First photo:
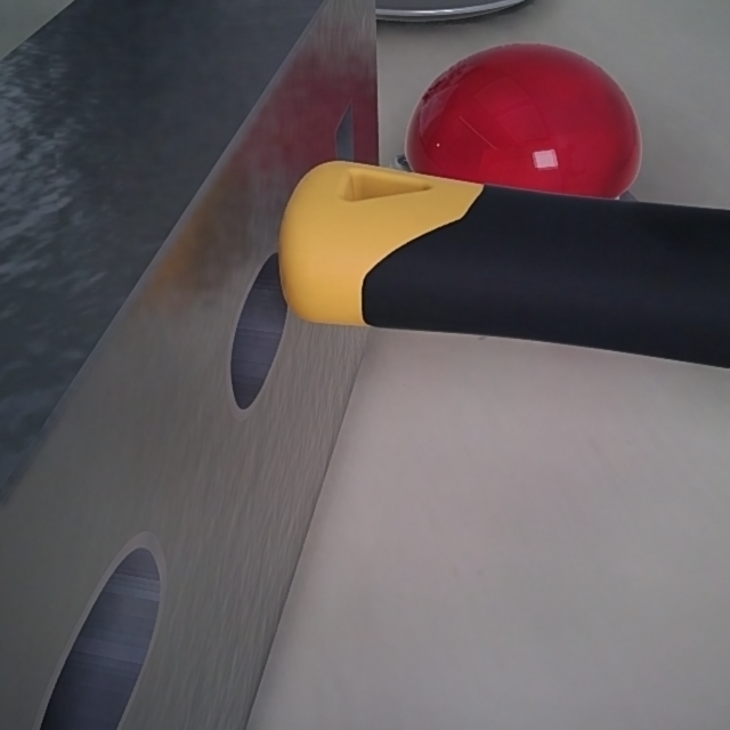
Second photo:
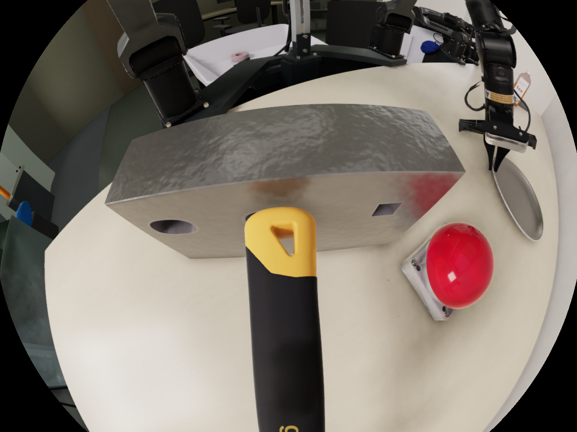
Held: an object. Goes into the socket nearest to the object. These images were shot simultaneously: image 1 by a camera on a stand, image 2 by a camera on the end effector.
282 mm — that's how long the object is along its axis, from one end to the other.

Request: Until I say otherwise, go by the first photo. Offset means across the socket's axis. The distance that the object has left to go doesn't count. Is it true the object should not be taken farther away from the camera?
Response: No
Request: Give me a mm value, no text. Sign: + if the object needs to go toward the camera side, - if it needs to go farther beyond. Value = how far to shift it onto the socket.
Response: -9.5
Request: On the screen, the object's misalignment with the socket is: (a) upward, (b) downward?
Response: (a) upward
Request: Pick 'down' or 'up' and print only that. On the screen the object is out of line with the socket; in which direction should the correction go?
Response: down
